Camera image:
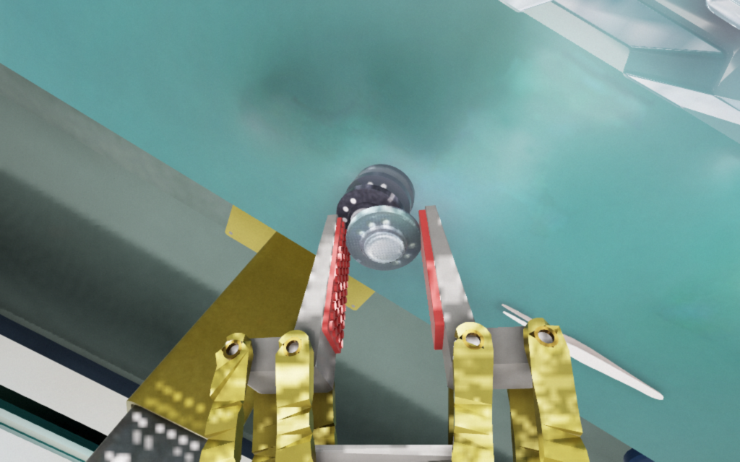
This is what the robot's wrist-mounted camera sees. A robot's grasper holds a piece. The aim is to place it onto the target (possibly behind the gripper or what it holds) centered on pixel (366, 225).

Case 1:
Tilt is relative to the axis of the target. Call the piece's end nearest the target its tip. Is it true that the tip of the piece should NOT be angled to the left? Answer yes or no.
yes
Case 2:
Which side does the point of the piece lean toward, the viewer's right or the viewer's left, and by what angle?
The viewer's left, 11°
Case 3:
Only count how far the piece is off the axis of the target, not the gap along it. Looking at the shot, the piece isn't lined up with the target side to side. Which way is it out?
Right
